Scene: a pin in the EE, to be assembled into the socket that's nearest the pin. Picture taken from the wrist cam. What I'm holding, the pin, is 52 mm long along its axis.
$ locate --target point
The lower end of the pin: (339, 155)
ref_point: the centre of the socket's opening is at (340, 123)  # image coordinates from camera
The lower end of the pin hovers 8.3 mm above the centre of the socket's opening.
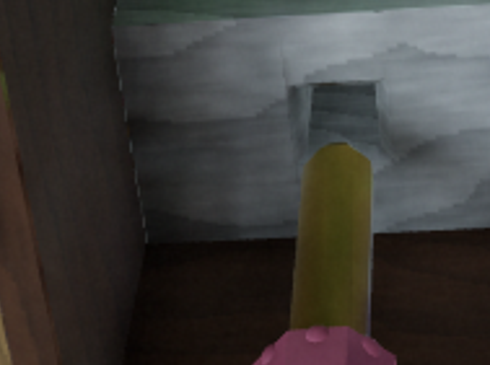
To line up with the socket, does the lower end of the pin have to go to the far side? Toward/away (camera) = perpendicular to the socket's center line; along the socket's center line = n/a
yes
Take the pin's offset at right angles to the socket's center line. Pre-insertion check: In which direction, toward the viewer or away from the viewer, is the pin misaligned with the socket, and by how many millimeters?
Toward the viewer, 2.3 mm
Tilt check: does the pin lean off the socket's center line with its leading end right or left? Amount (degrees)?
0 deg
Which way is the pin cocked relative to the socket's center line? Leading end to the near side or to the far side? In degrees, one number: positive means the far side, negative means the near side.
-1
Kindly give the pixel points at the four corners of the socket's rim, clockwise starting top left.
(291, 89), (380, 84), (387, 158), (300, 162)
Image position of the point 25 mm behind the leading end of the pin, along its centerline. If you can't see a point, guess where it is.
(329, 343)
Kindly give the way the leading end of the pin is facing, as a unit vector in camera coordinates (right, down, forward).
[0.04, -0.49, 0.87]
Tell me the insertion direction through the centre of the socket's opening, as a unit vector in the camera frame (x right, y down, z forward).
[0.05, -0.48, 0.88]
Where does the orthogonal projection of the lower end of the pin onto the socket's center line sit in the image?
(336, 176)
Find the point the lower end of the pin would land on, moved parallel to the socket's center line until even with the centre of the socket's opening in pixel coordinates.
(343, 103)
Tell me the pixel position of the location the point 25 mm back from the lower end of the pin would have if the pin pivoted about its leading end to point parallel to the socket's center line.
(326, 341)
